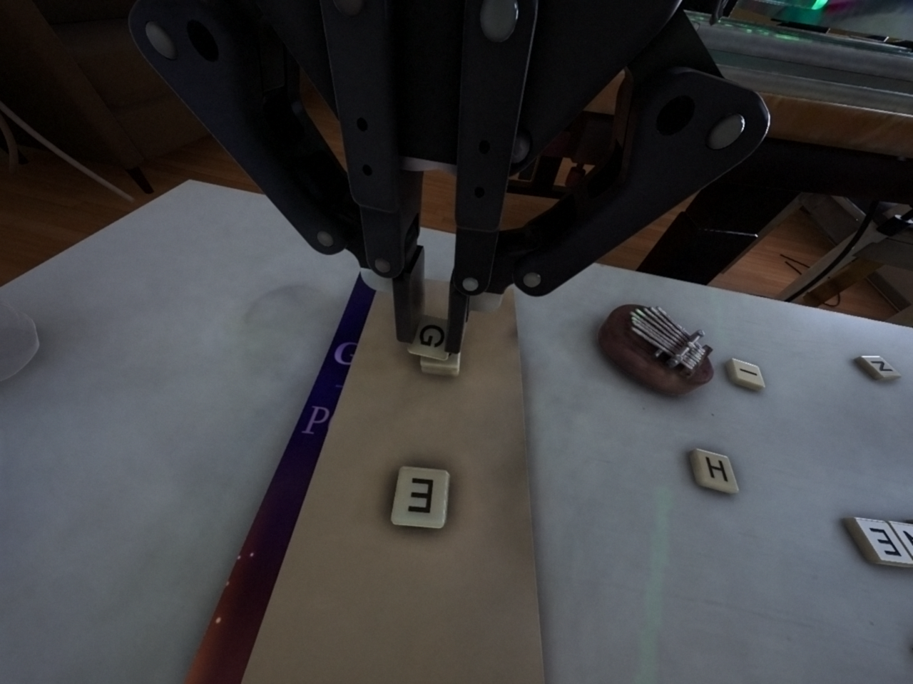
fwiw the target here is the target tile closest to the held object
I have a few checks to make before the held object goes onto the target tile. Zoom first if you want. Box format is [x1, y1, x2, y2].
[380, 290, 490, 400]
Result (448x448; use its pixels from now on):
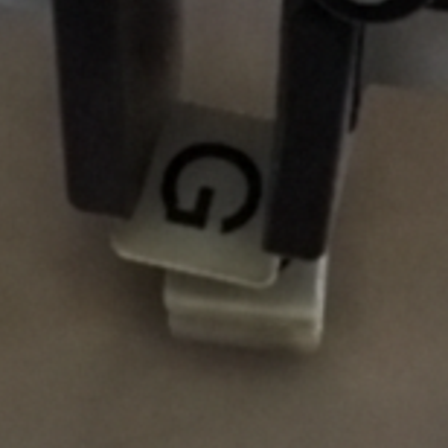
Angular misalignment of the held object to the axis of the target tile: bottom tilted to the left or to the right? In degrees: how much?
5 degrees right
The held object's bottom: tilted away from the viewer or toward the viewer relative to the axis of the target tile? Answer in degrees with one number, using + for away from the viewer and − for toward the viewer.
24
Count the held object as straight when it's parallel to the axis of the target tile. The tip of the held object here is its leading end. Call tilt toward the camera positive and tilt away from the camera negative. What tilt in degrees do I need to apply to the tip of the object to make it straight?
+24°
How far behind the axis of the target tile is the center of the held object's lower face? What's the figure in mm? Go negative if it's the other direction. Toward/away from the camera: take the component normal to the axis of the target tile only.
-1.3
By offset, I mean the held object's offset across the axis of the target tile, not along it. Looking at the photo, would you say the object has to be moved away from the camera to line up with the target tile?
Yes
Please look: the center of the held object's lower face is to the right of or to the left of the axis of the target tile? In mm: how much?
4.9 mm left
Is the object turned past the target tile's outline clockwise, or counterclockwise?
clockwise
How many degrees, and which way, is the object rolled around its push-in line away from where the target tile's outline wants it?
7° clockwise.
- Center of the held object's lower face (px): [212, 195]
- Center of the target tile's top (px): [249, 236]
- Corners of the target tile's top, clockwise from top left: [184, 168], [330, 186], [320, 310], [161, 291]
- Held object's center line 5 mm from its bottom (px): [208, 185]
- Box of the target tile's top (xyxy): [161, 168, 330, 310]
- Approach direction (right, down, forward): [-0.10, 0.59, 0.80]
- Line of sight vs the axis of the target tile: 35 degrees
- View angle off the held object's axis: 14 degrees
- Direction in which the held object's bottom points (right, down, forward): [0.01, 0.21, 0.98]
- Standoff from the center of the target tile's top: 9.8 mm
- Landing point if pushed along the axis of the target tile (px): [209, 242]
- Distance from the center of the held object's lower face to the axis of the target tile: 5.1 mm
